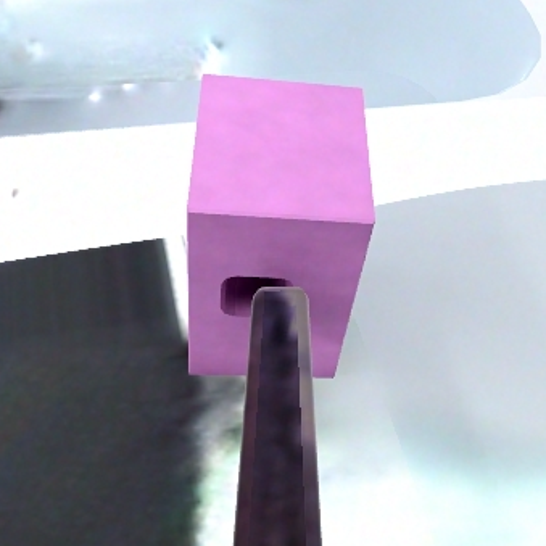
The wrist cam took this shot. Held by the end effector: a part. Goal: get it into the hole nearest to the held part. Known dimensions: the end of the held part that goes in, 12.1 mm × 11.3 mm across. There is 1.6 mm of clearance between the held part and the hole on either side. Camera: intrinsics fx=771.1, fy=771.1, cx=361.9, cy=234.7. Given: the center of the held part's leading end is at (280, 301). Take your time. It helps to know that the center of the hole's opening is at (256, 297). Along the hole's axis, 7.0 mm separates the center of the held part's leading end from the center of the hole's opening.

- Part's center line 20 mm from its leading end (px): (279, 382)
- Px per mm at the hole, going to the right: 4.7
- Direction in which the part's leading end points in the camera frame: [-0.07, -0.68, 0.73]
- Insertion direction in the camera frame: [-0.06, -0.76, 0.65]
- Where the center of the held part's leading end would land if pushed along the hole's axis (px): (281, 273)
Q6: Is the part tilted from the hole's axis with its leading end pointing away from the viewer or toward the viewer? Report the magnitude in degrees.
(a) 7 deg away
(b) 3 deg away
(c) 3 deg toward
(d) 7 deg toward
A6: a
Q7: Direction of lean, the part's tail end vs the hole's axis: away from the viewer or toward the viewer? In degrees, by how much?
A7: 7 deg toward
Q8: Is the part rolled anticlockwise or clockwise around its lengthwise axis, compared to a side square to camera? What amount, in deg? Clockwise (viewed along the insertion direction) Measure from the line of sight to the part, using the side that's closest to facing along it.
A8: 1 deg anticlockwise
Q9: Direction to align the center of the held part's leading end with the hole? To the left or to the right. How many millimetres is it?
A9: 4.9 mm left
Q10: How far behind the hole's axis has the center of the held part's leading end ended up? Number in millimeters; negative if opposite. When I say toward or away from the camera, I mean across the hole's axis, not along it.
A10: -8.7
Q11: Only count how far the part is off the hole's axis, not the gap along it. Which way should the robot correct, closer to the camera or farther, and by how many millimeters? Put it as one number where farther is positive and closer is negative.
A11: +8.7 mm
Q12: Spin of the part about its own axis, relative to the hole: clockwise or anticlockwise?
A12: Anticlockwise
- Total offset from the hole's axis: 10.0 mm
